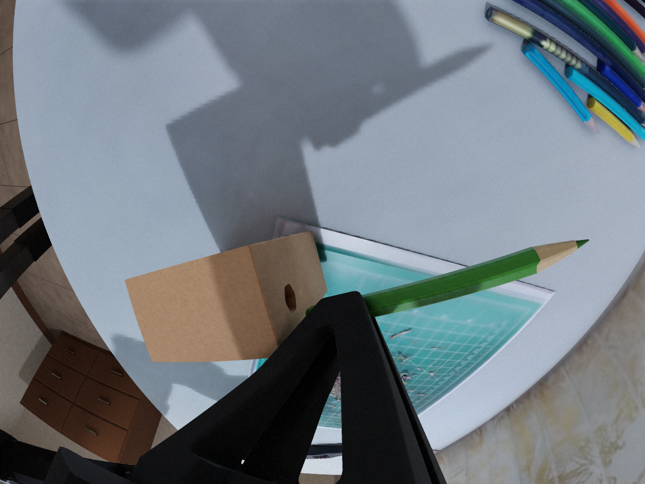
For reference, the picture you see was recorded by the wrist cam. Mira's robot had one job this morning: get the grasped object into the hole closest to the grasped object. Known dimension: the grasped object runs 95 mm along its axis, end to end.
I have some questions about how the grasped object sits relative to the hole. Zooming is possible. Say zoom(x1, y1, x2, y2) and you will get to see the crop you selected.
zoom(240, 260, 400, 420)
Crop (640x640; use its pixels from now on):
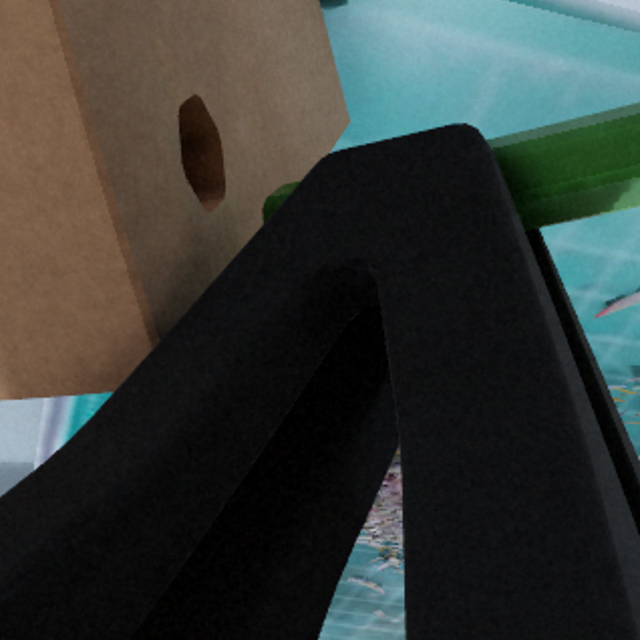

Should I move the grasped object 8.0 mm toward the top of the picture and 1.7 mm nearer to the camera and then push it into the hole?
Not yet. Tilt the grasped object's tail end 14° further from the camera, pivoting on its leading end. Then make that move, and slide it straight in.

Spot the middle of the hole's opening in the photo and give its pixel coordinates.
[202, 152]

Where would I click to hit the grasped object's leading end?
[283, 229]

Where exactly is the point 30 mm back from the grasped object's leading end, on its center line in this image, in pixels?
[607, 162]

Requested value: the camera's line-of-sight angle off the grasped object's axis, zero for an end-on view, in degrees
58°

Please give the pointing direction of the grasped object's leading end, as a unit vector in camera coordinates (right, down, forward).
[-0.85, 0.28, 0.44]

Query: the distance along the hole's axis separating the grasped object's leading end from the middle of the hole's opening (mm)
5.5 mm

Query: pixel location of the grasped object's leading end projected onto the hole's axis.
[260, 141]

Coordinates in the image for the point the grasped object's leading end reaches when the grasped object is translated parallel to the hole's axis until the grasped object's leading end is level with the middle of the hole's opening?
[225, 239]

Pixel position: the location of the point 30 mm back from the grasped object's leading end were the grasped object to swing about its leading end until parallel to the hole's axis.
[620, 162]
